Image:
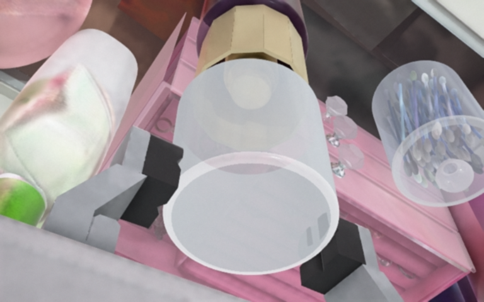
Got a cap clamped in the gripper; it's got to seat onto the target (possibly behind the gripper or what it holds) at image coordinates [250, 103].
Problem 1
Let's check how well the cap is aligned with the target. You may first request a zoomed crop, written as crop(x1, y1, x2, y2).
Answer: crop(70, 0, 350, 280)
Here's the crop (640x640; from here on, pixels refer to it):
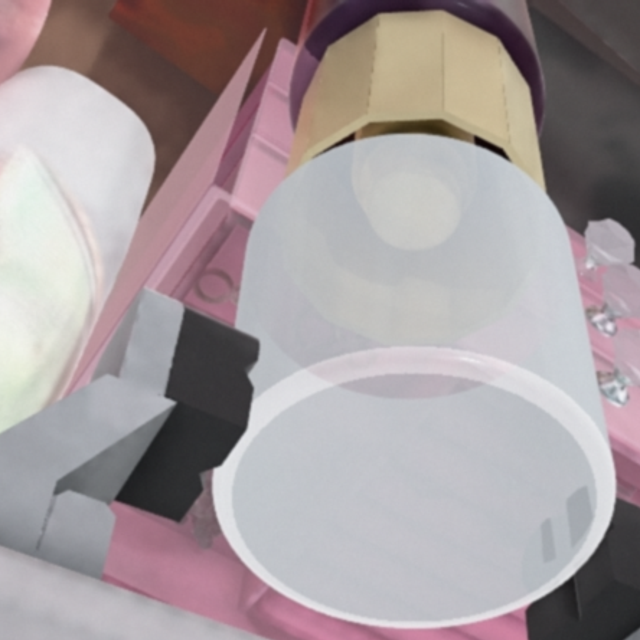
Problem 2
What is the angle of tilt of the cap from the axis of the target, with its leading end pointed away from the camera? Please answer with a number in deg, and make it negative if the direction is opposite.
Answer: -5
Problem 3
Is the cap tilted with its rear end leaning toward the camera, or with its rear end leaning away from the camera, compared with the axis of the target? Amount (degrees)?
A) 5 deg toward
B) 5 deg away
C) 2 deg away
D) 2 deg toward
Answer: B
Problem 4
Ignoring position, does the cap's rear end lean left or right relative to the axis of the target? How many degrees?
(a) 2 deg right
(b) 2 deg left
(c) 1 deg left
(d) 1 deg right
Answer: a
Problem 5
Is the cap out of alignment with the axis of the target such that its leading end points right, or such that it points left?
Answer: Left
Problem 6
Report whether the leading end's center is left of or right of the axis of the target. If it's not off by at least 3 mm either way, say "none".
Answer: none
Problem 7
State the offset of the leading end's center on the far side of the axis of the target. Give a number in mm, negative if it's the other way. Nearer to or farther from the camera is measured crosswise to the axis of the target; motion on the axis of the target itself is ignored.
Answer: 0
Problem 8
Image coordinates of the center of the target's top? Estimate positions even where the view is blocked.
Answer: (413, 236)
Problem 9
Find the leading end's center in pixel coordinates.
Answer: (408, 277)
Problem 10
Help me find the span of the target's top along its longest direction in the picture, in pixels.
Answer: 271
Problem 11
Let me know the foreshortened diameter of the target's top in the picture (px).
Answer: 235
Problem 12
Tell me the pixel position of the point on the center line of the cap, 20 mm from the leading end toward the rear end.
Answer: (409, 365)
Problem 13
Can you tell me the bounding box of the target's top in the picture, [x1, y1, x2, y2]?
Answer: [276, 109, 548, 346]
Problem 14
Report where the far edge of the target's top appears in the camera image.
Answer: (408, 348)
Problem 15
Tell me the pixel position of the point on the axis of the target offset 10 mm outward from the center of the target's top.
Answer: (412, 269)
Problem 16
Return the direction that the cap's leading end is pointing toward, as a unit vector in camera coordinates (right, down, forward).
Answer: [0.01, -0.64, 0.77]
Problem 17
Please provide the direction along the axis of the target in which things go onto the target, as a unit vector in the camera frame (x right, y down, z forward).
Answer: [0.03, -0.58, 0.82]
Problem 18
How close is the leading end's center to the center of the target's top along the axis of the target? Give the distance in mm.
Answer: 12 mm
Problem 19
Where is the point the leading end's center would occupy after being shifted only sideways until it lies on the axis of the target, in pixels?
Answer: (411, 275)
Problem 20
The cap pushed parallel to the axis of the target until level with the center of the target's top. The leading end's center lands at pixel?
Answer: (410, 238)
